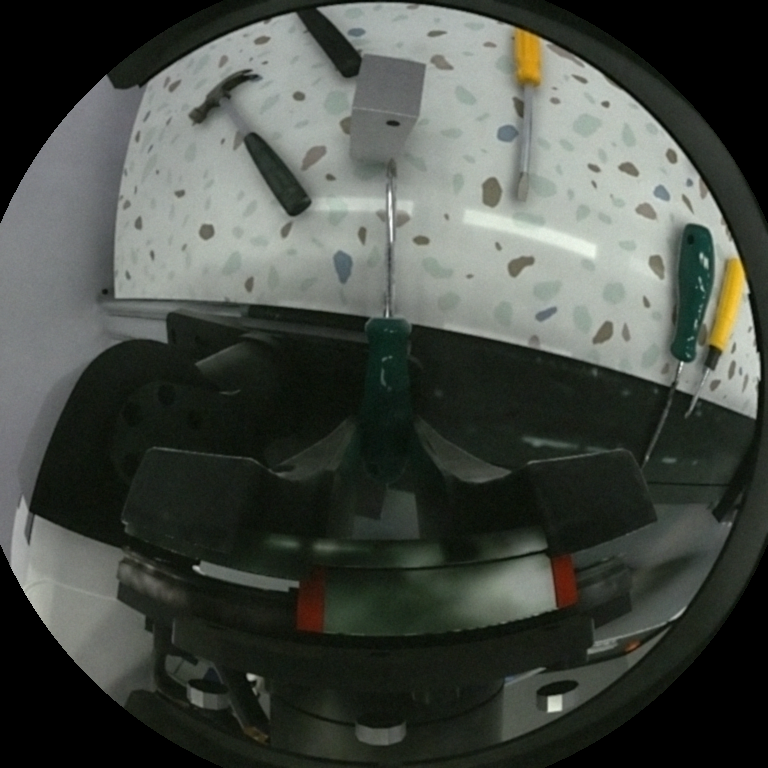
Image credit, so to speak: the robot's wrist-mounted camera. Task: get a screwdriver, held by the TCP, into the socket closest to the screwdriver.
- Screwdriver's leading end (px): x=392, y=158
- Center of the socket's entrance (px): x=393, y=123
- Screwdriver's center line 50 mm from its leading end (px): x=389, y=263
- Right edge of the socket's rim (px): x=400, y=124
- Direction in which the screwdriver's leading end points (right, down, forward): [0.02, -0.93, -0.37]
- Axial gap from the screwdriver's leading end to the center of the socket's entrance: 17 mm
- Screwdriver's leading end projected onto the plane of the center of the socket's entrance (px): x=396, y=127
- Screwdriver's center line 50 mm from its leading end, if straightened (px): x=377, y=263

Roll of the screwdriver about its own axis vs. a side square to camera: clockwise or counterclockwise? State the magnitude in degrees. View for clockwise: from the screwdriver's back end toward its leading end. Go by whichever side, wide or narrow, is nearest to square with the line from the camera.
Hard to tell from this view: probably between 15° clockwise and 28° counterclockwise. I'd look again from closer, or from another side.

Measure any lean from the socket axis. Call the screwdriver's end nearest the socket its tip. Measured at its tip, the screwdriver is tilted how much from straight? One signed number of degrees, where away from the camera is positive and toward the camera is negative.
+2°

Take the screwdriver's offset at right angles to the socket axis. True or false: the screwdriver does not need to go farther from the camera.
True

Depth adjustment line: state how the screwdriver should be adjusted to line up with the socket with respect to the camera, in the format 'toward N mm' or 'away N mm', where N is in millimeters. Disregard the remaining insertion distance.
toward 4 mm
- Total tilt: 6°
